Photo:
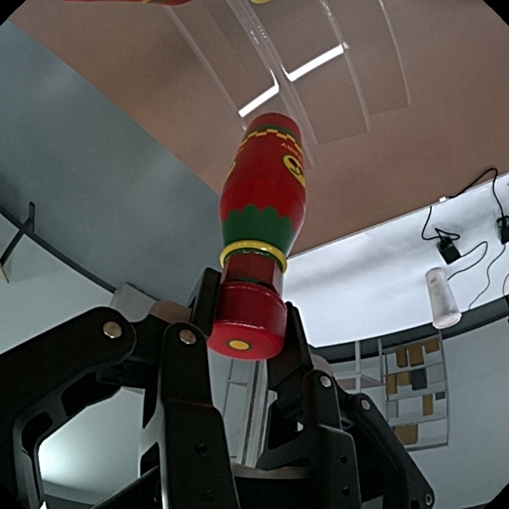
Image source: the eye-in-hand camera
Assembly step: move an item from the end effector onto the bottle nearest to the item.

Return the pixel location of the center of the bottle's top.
(248, 292)
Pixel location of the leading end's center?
(246, 307)
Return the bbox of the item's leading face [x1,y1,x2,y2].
[206, 280, 287, 327]
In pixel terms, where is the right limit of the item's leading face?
(286, 313)
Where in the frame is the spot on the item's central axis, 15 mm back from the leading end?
(240, 336)
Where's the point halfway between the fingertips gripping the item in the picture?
(245, 302)
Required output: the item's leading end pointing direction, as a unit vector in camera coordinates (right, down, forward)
[0.13, -0.67, 0.73]
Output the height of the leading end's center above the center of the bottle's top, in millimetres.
11.2 mm
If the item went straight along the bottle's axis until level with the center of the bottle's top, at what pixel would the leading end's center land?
(249, 285)
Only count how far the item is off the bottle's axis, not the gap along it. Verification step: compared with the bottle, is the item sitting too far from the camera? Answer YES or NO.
NO
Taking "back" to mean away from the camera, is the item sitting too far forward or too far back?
too far forward
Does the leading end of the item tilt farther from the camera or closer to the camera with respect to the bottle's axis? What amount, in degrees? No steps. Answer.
farther, 9°
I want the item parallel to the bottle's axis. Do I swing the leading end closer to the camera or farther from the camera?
closer
